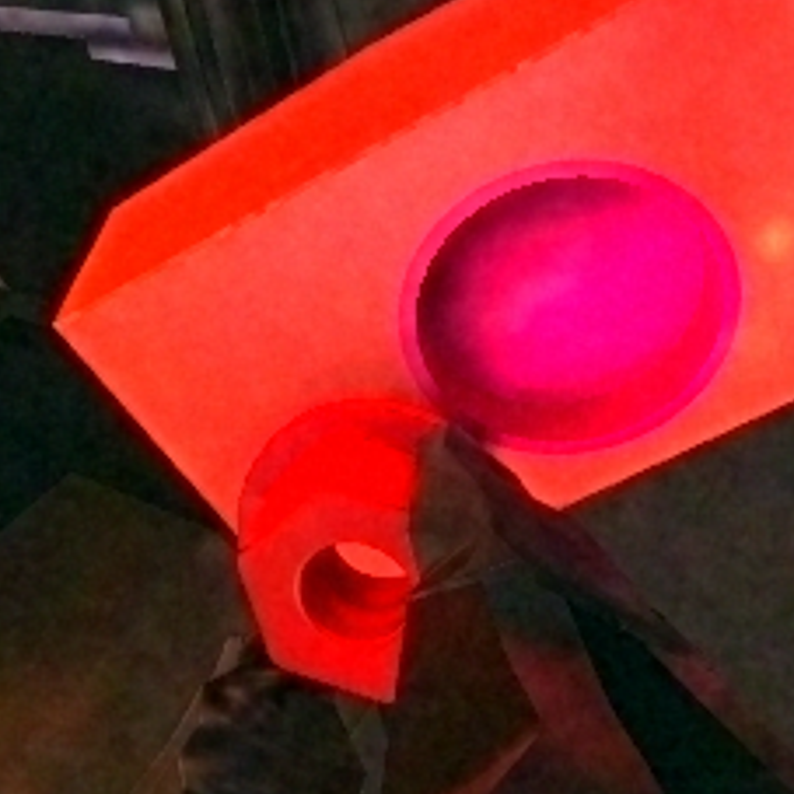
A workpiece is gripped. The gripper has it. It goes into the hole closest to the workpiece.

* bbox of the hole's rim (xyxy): [415, 176, 722, 441]
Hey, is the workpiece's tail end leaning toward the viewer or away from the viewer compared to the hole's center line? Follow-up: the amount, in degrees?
toward, 13 degrees
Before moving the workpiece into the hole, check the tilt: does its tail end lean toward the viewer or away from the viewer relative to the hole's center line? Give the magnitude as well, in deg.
toward, 13 degrees
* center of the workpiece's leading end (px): [380, 529]
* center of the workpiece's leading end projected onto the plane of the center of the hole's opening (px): [380, 456]
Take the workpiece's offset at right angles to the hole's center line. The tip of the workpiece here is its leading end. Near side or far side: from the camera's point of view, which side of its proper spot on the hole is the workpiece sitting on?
Far side
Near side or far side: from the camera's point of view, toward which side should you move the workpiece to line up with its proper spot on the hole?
Near side
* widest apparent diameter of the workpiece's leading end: 287 px
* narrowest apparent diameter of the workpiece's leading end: 248 px
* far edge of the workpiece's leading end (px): [395, 654]
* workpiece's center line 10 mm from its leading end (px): [362, 577]
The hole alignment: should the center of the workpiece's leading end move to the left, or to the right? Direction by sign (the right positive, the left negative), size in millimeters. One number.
26
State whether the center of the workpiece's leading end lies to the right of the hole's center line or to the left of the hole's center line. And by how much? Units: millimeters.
left, 26 mm
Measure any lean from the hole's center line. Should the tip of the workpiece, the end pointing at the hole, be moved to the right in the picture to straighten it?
No
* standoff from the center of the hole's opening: 14 mm
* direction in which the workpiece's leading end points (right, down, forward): [0.17, -0.24, 0.95]
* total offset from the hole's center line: 32 mm
